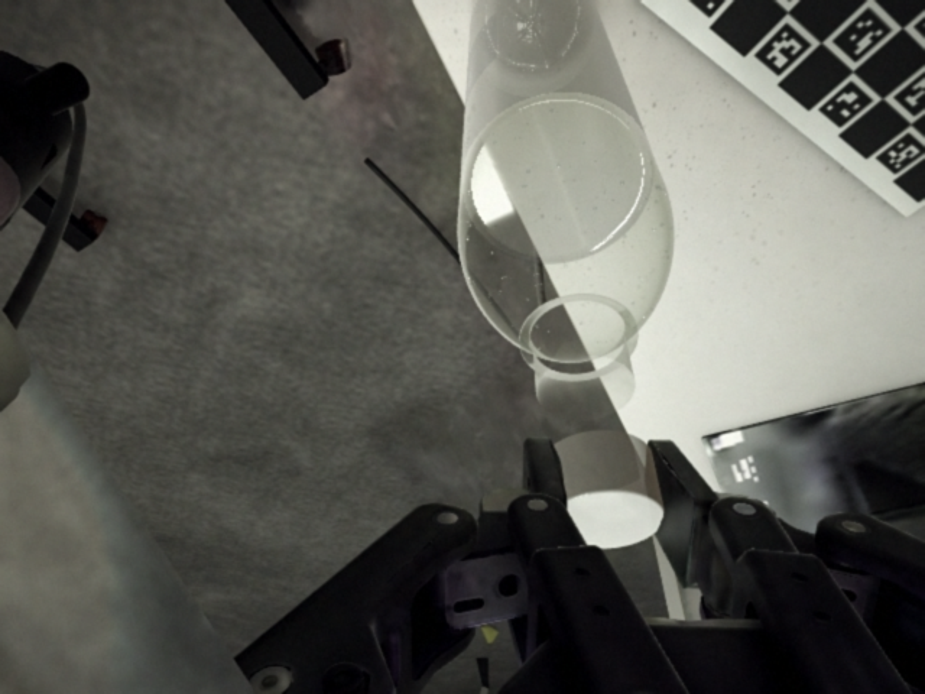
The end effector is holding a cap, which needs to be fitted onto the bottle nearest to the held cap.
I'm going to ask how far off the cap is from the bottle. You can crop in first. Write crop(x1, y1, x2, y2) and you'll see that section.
crop(370, 220, 730, 580)
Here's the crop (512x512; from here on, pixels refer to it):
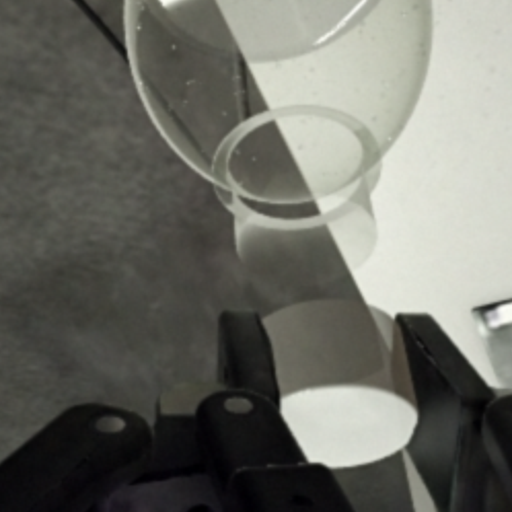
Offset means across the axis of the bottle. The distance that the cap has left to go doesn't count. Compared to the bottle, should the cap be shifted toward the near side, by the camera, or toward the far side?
Toward the near side, 19.6 mm.
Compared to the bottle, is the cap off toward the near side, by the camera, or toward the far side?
Toward the far side, 19.6 mm.
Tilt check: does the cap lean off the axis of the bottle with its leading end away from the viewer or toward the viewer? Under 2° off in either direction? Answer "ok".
ok
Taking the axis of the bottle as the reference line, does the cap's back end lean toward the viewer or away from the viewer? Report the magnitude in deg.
away, 1°
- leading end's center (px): [323, 345]
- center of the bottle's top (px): [296, 175]
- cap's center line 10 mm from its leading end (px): [329, 392]
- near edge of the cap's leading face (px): [316, 300]
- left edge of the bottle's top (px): [213, 187]
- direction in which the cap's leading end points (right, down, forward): [0.03, -0.71, 0.70]
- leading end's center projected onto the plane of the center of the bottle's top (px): [307, 239]
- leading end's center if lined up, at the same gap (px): [312, 283]
